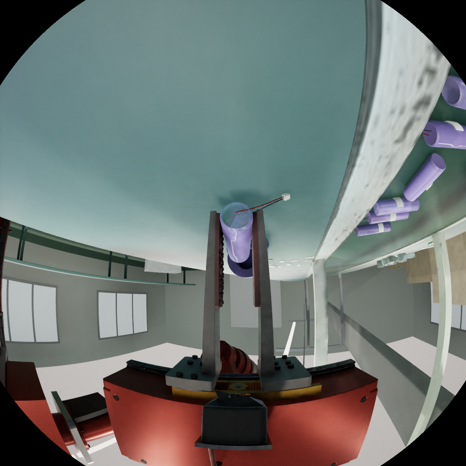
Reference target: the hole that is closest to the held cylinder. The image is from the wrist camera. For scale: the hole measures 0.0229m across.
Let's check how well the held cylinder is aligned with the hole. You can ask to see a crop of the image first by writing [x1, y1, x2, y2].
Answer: [190, 190, 290, 290]
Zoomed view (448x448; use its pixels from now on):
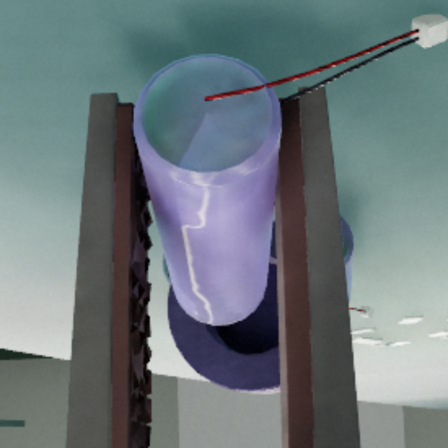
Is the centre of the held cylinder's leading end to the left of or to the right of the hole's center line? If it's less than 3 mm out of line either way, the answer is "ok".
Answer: ok
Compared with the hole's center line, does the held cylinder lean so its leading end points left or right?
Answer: Left
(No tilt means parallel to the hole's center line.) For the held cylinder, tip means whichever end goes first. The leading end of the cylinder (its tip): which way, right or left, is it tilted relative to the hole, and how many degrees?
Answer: Left, 12.8°
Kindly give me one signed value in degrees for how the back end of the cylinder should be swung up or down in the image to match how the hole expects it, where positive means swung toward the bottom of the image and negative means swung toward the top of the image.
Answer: +7.8°
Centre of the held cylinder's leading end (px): (219, 281)
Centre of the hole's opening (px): (250, 303)
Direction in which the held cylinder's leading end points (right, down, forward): [0.05, 0.40, 0.91]
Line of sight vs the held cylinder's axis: 17.7°
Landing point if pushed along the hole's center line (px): (249, 301)
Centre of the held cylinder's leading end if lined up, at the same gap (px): (220, 283)
